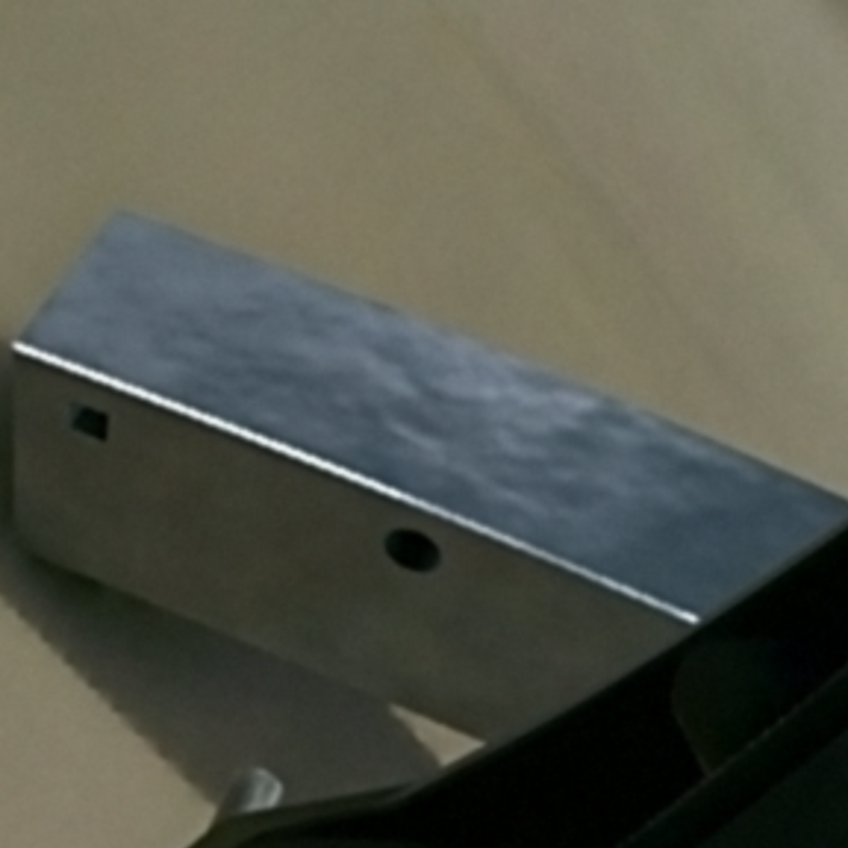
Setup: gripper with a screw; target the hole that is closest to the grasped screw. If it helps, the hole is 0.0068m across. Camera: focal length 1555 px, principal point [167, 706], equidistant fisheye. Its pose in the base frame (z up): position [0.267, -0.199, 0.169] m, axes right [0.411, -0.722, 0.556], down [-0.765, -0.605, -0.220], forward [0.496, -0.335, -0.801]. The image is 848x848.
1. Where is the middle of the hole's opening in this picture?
[412, 550]
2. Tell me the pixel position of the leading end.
[262, 779]
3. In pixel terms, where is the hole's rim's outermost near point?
[421, 533]
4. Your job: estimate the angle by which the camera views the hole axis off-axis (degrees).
51°
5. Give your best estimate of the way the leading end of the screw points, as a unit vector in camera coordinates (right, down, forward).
[0.43, -0.75, 0.50]
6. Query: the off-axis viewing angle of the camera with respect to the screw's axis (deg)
61°
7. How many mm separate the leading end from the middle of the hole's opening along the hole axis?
31.8 mm
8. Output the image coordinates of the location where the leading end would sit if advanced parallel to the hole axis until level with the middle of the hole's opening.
[369, 556]
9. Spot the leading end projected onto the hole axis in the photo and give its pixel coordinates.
[308, 778]
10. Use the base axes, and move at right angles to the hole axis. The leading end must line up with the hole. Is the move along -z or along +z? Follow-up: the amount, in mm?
+z, 5.8 mm
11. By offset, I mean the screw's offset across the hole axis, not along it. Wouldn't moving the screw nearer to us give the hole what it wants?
Yes
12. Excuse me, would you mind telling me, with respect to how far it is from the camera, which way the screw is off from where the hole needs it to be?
Too far from the camera
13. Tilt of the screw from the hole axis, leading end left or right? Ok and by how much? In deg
Right, 1°
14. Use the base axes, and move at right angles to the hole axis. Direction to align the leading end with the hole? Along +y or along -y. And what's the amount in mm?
-y, 1.6 mm
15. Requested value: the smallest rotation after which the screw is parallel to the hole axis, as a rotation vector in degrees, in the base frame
[0, 0, 1]
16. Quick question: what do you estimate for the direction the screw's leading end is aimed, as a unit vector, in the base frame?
[1.00, -0.02, 0.00]
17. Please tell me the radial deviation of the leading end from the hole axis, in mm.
6.0 mm
